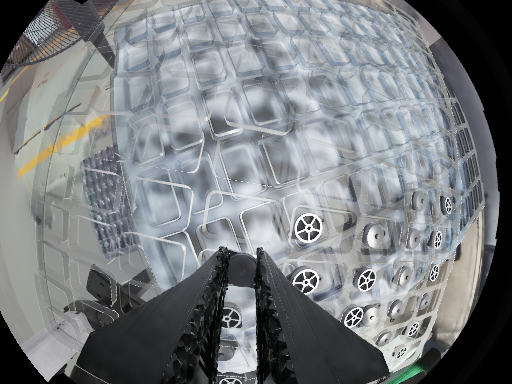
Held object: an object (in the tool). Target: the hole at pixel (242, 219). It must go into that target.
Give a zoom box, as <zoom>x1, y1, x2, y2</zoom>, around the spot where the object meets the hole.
<zoom>100, 124, 360, 384</zoom>
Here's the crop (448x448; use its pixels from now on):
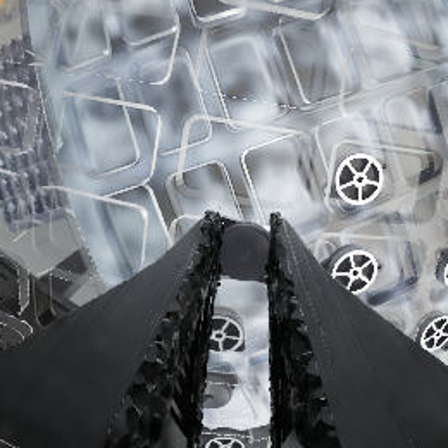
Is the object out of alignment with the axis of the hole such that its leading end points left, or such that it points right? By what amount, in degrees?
right, 3.8°
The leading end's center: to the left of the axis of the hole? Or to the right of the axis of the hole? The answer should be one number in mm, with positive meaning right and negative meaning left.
-0.3
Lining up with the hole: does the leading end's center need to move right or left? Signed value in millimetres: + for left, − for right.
-0.3
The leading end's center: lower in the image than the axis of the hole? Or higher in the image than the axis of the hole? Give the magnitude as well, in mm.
lower, 27.3 mm
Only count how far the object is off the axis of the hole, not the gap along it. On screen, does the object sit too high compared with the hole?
No
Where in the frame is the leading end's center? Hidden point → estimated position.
(244, 249)
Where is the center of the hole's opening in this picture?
(244, 164)
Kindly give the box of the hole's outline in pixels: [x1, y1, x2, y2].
[172, 110, 316, 213]
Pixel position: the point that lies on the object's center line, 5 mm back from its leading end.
(244, 253)
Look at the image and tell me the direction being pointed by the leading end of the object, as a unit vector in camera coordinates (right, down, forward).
[-0.05, 0.09, 0.99]
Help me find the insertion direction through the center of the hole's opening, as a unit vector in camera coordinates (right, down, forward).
[-0.12, 0.06, 0.99]
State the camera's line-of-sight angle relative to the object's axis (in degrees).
17.5°
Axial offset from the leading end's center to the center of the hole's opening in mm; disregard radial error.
Hard to tell when looking along the axis: about 0 to 7 mm. A look from the side would help.
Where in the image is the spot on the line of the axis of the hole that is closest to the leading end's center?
(244, 164)
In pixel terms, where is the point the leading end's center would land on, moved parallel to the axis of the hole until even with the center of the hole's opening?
(244, 247)
